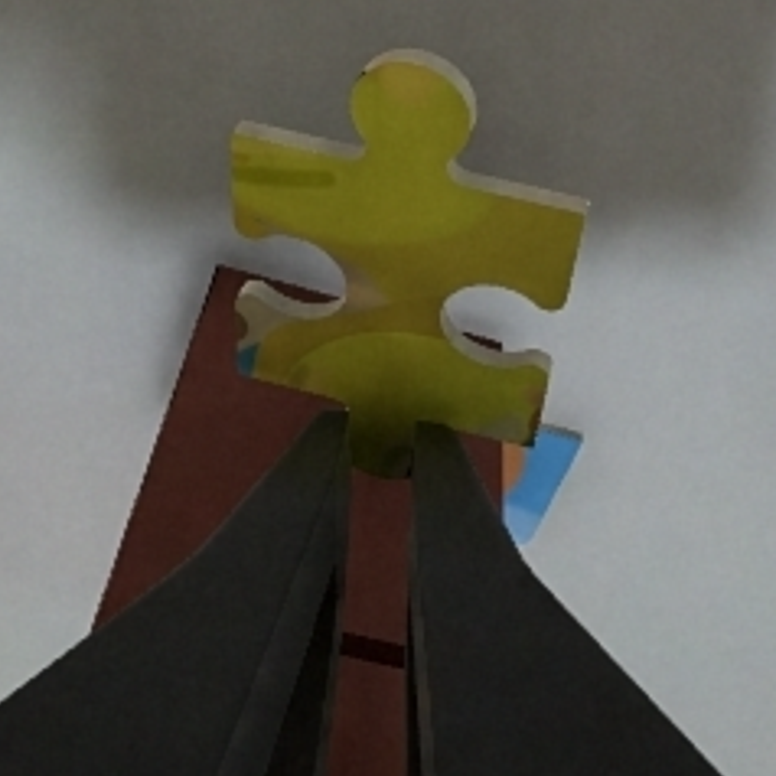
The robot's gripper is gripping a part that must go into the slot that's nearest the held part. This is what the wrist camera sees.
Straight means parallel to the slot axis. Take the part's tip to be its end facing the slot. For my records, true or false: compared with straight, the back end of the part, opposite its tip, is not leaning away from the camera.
True
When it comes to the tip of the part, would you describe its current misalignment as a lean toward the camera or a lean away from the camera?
Away
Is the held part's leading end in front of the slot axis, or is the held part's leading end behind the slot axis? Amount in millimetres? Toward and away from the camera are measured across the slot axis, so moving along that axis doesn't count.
in front, 4.2 mm
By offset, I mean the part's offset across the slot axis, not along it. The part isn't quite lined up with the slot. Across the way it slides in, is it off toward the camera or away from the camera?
toward
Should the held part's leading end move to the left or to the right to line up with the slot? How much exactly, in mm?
right, 1.5 mm
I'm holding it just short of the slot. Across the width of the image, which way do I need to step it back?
To the right.
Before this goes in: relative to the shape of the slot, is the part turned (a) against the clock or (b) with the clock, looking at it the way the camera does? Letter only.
b
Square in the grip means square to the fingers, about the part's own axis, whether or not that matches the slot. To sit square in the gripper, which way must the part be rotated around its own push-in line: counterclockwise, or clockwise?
It must be rotated counterclockwise, by 13.1 degrees.
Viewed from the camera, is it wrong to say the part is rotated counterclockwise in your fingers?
Yes
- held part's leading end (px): [380, 470]
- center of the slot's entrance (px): [323, 638]
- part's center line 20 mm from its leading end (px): [392, 334]
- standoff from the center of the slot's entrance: 33.3 mm
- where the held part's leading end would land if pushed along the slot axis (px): [299, 662]
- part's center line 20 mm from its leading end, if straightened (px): [441, 325]
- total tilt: 14.1°
